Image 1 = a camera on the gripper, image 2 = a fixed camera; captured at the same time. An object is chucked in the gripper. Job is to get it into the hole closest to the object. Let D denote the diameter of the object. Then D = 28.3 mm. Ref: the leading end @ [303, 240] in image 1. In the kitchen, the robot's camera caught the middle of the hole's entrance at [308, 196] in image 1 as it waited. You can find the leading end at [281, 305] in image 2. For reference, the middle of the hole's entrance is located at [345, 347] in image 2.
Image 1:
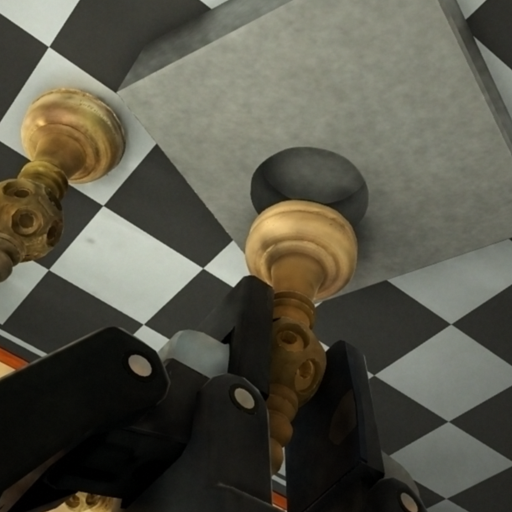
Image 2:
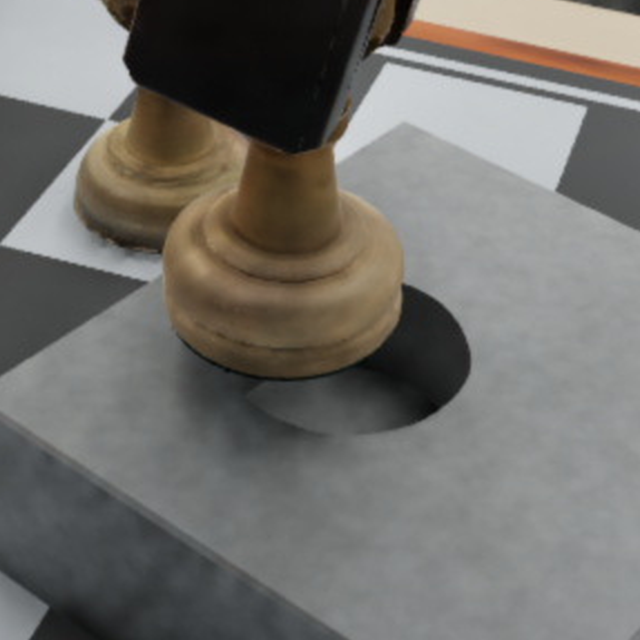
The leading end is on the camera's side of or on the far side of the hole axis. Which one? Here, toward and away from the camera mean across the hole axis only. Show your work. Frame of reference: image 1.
Image 1: leading end at [303, 240], hole at [308, 196]
Image 2: leading end at [281, 305], hole at [345, 347]
Let g be the gap along the axis, d the offset away from image 1's camera, and s the offset to the right in image 1
s ≈ 0.3 mm
In image 1 it looks 11.6 mm out along the axis: 0.61 g + 0.79 d = 11.6
In image 2 it looks 4.4 mm out along the axis: 0.77 g - 0.2 d - 0.61 s = 4.4
Solving: g = 8.1 mm, d = 8.4 mm
Answer: far side
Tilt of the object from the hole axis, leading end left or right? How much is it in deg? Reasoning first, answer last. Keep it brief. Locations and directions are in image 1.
Leading end at [303, 240]
50 mm back along its center line: [279, 396]
If it were straight, that would be at [280, 399]
The difference has a component of 1.9 px left
At about 4.87 px/mm, that's 1.9 / 4.87 = 0.4 mm
Its tail end leans asin(0.4 / 50) = 0° that way
Answer: 0 deg
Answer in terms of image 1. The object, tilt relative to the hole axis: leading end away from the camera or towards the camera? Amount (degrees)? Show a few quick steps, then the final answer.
If it were straight, the object would be seen about 41° from end-on
It's seen about 40° from end-on
Its tail end leans 41 - 40 = 1° towards the camera, so its leading end points away from the camera
Answer: 1 deg away
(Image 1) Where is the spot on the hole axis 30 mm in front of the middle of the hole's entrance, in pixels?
[297, 275]
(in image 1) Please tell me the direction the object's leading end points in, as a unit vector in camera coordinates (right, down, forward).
[0.10, -0.59, 0.80]
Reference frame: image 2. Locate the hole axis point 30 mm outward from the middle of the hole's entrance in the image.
[361, 143]
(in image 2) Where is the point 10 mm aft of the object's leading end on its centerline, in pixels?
[285, 237]
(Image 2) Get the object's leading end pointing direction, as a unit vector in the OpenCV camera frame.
[-0.11, 0.82, 0.56]
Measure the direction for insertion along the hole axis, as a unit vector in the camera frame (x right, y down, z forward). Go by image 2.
[-0.10, 0.81, 0.57]
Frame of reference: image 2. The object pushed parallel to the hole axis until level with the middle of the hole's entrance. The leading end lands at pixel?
[279, 357]
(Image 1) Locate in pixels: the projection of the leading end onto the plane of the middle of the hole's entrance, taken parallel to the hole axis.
[306, 221]
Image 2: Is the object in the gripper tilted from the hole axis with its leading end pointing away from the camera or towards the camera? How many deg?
1 deg towards
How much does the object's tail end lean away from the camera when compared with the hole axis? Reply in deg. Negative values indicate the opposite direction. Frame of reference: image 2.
+1
